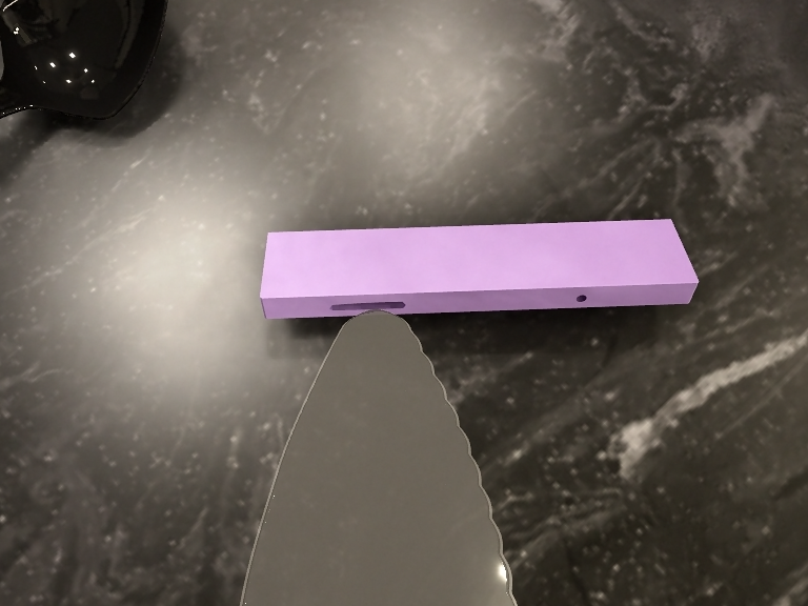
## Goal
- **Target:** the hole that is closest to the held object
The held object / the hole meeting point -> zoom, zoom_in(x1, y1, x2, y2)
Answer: zoom_in(160, 200, 520, 560)
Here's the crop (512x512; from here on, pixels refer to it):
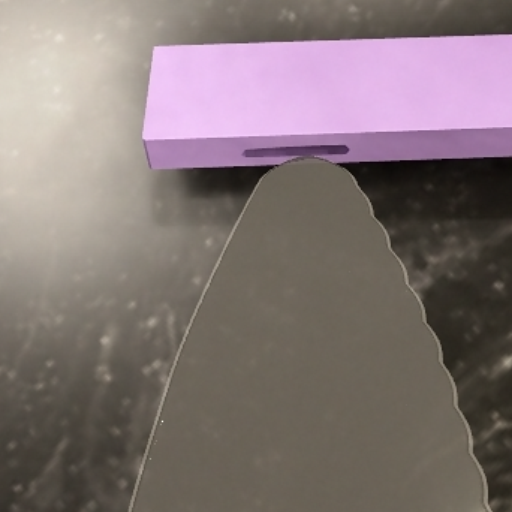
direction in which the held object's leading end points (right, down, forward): [-0.04, -0.75, 0.66]
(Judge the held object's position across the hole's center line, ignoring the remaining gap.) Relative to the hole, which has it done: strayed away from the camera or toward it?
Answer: toward
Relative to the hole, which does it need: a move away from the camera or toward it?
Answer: away
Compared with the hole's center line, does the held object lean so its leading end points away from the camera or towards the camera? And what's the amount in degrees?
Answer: towards, 0.5°
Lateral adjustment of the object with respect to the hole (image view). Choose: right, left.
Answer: Left
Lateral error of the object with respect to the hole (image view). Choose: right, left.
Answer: Right
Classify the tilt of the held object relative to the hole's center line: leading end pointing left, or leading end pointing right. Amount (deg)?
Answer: right, 0.4°
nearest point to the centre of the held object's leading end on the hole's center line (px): [295, 181]
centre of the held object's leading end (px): [306, 155]
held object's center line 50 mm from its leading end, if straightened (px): [310, 366]
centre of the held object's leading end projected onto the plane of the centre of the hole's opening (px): [305, 125]
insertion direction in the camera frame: [-0.04, -0.74, 0.67]
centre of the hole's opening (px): [295, 151]
